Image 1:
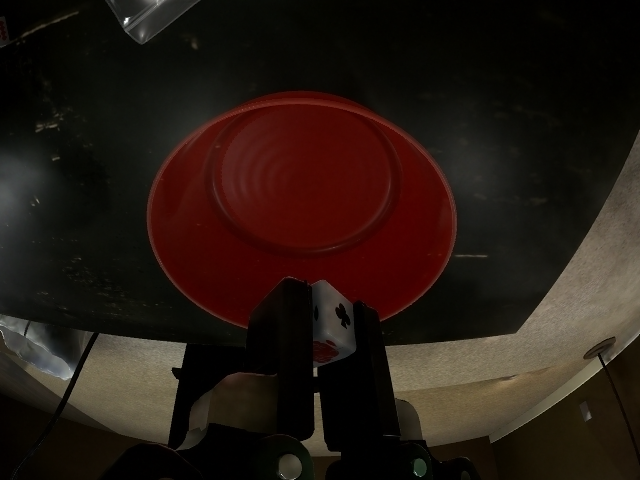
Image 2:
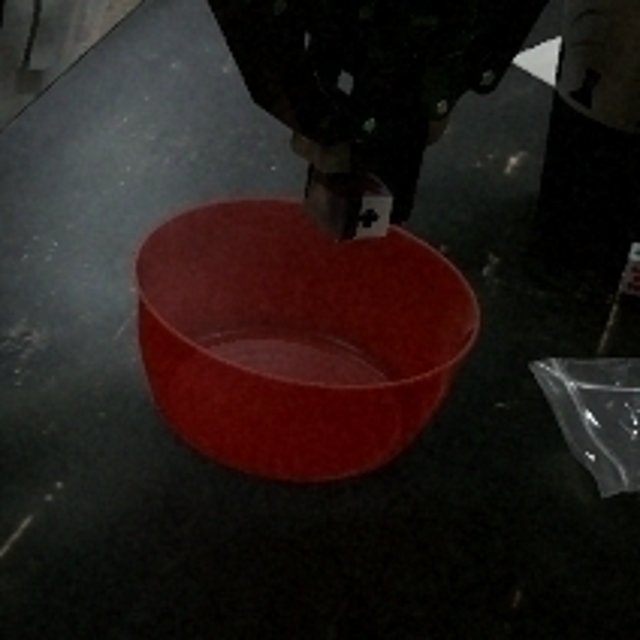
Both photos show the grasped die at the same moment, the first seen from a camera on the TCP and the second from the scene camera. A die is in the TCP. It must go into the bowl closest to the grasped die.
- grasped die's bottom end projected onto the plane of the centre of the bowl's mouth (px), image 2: [339, 304]

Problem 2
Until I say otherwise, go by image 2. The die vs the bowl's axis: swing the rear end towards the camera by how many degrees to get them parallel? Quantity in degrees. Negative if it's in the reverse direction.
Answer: -1
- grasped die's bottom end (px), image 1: [316, 302]
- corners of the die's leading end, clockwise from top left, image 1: [276, 299], [323, 276], [356, 304], [311, 323]

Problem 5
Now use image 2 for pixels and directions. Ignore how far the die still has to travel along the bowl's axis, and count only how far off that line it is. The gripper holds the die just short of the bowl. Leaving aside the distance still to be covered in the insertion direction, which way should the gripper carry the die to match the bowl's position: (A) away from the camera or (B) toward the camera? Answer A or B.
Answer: A

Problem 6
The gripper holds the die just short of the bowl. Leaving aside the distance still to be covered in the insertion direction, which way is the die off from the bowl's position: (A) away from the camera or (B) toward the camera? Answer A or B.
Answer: B
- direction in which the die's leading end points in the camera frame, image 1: [-0.03, -0.68, 0.73]

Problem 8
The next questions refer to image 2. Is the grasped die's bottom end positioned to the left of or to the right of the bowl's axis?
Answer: right
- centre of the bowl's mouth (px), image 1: [300, 256]
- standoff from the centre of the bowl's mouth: 30.3 mm
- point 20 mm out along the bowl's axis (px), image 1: [298, 300]
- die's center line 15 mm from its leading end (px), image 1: [318, 349]
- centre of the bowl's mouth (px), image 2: [307, 285]
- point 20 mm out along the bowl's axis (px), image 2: [317, 234]
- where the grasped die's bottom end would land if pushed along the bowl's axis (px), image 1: [315, 230]
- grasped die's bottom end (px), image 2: [355, 226]
